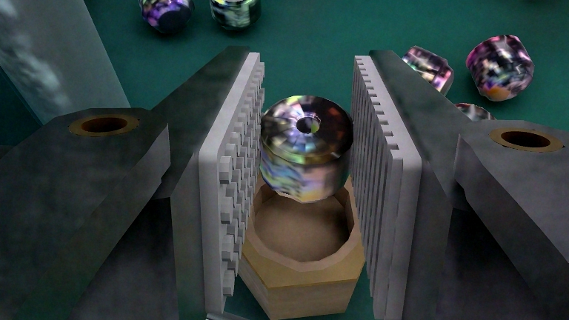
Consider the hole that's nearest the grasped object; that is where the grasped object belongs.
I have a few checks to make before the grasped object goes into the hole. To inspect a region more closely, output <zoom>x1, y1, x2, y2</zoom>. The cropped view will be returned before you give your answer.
<zoom>180, 60, 440, 320</zoom>
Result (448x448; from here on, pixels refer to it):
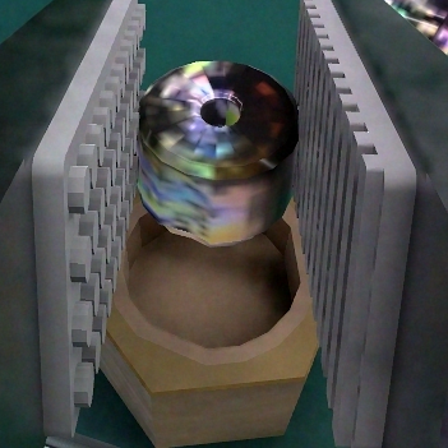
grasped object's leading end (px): (212, 205)
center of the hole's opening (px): (212, 262)
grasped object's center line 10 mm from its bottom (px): (217, 151)
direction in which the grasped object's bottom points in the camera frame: [-0.02, 0.65, 0.76]
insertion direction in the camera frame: [0.00, 0.49, 0.87]
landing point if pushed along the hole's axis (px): (209, 258)
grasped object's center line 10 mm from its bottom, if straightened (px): (215, 165)
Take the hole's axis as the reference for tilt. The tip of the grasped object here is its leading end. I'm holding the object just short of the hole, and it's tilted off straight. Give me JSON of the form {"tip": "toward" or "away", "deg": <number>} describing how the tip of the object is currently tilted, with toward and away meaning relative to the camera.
{"tip": "toward", "deg": 11}
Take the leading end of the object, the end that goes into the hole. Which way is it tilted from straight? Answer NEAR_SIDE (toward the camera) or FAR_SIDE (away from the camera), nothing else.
NEAR_SIDE
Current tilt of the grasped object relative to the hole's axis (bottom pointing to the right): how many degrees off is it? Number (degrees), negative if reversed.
-1
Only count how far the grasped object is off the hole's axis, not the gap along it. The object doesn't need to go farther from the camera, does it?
No, it doesn't.
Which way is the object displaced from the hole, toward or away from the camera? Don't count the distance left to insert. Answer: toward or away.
away
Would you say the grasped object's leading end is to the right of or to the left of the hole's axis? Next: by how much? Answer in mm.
0.5 mm left
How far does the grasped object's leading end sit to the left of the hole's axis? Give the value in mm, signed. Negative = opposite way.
0.5
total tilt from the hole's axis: 11°
